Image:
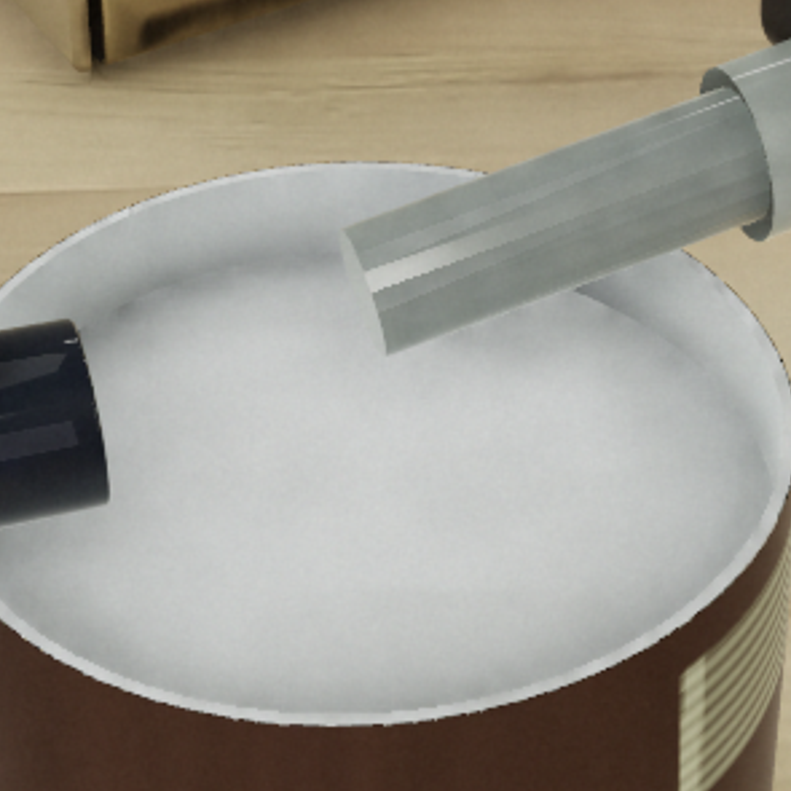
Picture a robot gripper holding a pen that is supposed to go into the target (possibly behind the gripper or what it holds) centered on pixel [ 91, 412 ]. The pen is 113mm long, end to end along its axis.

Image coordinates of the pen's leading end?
[362, 293]

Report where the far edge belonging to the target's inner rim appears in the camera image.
[84, 412]

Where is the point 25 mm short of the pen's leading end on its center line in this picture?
[712, 164]

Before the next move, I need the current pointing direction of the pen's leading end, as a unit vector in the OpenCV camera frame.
[-0.94, 0.35, 0.00]

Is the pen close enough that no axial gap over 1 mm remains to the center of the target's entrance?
no

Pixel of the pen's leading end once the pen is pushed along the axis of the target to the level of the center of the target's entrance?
[76, 349]

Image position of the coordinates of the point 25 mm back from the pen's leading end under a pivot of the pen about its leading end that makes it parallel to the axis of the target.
[713, 225]

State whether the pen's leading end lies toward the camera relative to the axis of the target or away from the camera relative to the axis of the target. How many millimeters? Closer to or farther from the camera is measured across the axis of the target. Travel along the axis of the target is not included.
away, 1.5 mm

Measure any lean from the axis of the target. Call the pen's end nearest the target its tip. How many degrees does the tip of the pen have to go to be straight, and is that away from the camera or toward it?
5°, toward the camera

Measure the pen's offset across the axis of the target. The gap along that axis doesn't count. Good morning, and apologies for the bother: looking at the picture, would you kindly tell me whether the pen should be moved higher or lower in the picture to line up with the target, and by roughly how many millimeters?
Lower, by 4.1 mm

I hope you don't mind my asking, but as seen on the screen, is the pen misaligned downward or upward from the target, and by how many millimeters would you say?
Upward, 4.1 mm
